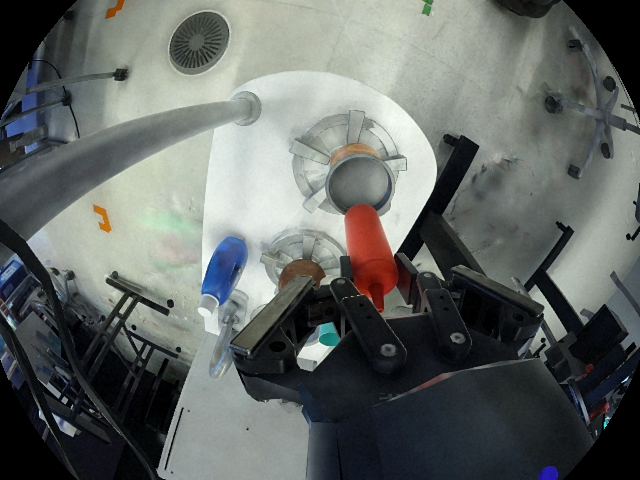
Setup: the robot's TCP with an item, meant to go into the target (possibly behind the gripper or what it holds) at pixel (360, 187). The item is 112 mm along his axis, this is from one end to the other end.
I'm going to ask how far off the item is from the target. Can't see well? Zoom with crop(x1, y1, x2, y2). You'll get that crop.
crop(200, 110, 450, 360)
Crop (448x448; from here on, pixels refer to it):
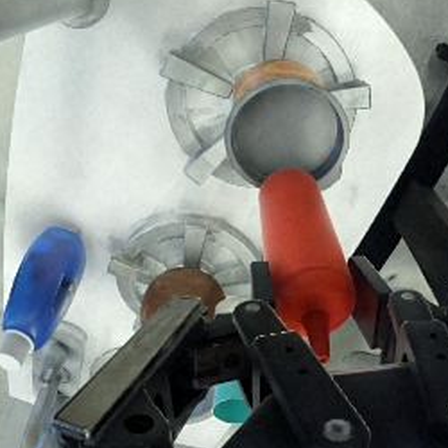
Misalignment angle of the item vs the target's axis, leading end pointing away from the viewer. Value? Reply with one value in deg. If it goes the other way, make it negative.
0
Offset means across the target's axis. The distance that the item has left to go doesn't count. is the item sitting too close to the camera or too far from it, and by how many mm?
too far from the camera, 30.9 mm
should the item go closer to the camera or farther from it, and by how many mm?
closer to the camera, 30.9 mm
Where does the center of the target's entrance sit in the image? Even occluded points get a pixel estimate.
(288, 139)
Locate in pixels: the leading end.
(289, 195)
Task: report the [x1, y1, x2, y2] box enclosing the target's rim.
[231, 84, 342, 188]
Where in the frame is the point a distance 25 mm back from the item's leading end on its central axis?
(294, 220)
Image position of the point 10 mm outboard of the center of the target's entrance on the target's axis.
(290, 146)
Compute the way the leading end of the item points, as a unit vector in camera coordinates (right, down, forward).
[0.04, -0.56, 0.83]
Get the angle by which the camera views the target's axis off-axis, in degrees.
22°
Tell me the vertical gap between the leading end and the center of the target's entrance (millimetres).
3.7 mm
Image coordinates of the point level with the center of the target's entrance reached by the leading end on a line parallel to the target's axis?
(288, 192)
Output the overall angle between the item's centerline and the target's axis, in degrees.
1°
